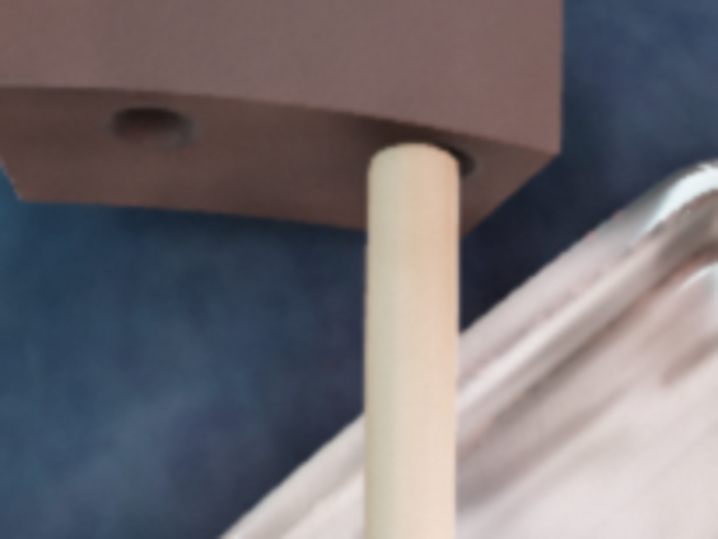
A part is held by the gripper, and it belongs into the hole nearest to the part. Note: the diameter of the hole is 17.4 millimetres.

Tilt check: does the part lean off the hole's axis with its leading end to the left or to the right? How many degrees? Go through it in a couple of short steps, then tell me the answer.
Leading end at (413, 152)
50 mm back along its center line: (410, 415)
If it were straight, that would be at (393, 413)
The difference has a component of 16.9 px to the right
At about 5.61 px/mm, that's 16.9 / 5.61 = 3.0 mm
Its rear end leans asin(3.0 / 50) = 3° that way, so its leading end points to the left
Final answer: 3 degrees left
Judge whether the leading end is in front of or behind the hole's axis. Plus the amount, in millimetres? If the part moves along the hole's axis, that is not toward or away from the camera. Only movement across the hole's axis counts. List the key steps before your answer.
Leading end at (413, 152), hole at (431, 163)
Gap along the axis ≈ 2.3 mm
Pushed straight in, it lands at (414, 142)
Its miss has a component of 19.5 px toward the viewer
Scale that way ≈ 2.13 px/mm
Offset = 19.5 / 2.13 = 9.2 mm
Final answer: 9.2 mm in front
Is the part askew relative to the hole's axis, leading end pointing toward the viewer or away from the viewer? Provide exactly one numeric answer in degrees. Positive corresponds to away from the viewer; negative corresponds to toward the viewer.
-5
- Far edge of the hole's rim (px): (430, 179)
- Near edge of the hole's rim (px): (433, 144)
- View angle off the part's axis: 70 degrees
